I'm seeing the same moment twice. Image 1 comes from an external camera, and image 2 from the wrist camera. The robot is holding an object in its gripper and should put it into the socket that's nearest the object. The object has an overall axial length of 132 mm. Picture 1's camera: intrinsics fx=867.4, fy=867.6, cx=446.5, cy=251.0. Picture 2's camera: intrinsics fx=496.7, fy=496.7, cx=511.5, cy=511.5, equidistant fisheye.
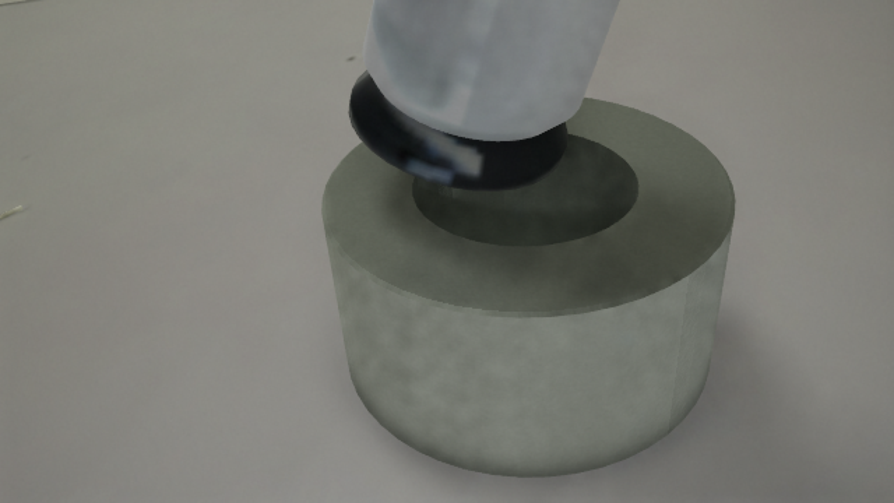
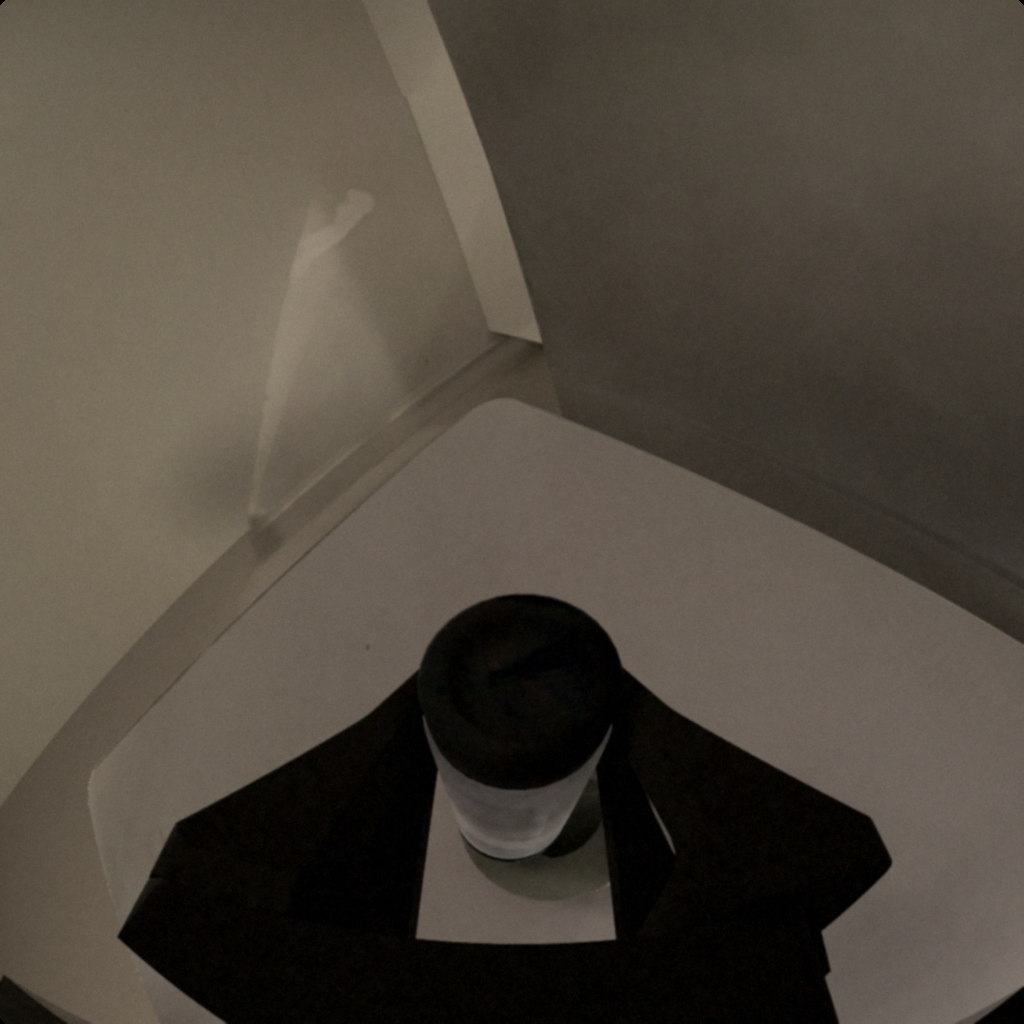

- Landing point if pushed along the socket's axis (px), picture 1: (460, 174)
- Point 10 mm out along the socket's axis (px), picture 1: (523, 139)

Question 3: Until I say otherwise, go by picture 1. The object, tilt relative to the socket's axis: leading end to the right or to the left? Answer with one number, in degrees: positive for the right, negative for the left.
-15

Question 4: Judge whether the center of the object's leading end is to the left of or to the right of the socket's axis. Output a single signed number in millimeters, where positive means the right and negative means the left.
-12.9

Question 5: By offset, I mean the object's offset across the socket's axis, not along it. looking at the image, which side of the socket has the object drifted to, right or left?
left
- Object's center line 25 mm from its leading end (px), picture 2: (508, 800)
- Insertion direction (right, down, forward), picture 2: [0.29, 0.64, 0.72]
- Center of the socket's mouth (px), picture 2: (549, 807)
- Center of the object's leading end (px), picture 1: (457, 124)
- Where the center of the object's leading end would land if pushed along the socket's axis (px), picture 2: (518, 815)
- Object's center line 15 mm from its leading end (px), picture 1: (474, 58)
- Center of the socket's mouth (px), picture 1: (523, 182)
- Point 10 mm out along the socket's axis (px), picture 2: (544, 805)

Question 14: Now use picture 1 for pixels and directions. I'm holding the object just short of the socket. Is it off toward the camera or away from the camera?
It's off away from the camera.

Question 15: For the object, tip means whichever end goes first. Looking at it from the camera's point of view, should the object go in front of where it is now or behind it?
front
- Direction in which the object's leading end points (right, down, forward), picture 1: [-0.20, 0.74, 0.64]
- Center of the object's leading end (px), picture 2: (510, 812)

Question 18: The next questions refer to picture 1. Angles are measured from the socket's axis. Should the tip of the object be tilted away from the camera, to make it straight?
No

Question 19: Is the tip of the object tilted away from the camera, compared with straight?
Yes

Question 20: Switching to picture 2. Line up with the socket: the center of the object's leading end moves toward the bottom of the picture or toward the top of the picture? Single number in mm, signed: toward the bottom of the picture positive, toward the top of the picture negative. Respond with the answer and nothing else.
-8.2
